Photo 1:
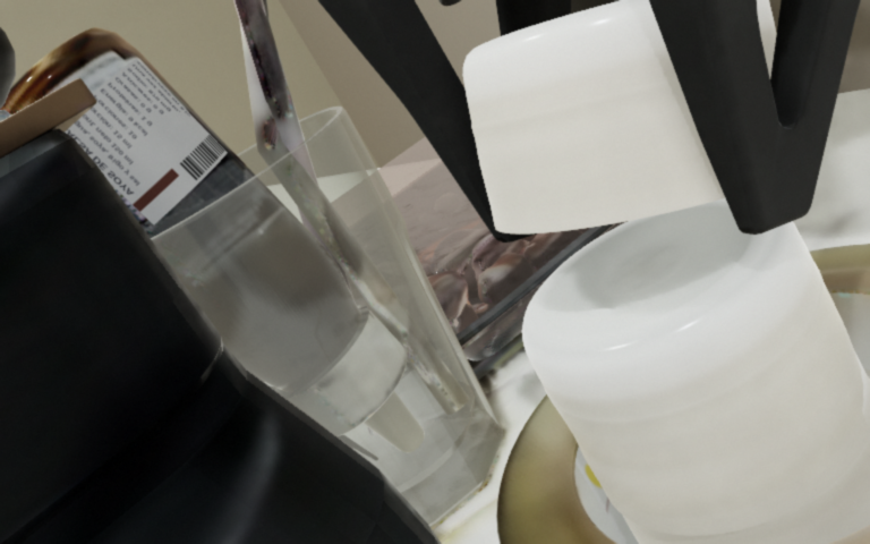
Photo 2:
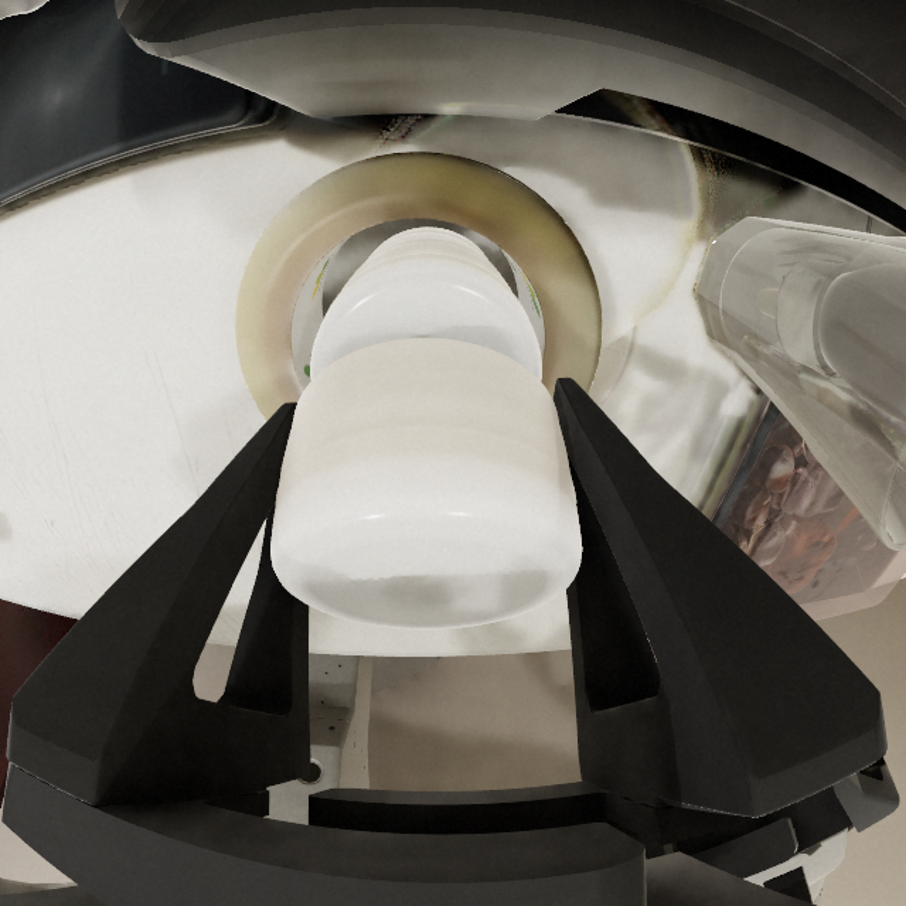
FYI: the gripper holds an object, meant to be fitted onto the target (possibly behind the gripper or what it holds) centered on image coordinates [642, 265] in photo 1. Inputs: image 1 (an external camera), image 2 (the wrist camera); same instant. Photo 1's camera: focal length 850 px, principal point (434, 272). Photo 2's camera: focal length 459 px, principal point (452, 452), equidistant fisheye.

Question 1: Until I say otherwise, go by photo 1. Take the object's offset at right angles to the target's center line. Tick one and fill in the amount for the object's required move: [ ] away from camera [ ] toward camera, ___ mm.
Toward camera, 4.2 mm
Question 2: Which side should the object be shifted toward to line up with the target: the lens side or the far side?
the lens side
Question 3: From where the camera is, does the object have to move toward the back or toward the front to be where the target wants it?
front
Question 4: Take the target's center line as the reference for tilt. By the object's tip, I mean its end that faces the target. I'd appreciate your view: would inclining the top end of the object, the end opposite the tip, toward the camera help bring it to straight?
Yes
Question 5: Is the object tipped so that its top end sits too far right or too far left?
right
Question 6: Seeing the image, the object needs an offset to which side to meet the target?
The left
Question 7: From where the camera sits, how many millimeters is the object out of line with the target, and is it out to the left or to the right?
5.3 mm, to the right
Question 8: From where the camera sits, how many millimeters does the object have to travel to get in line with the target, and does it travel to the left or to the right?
5.3 mm, to the left
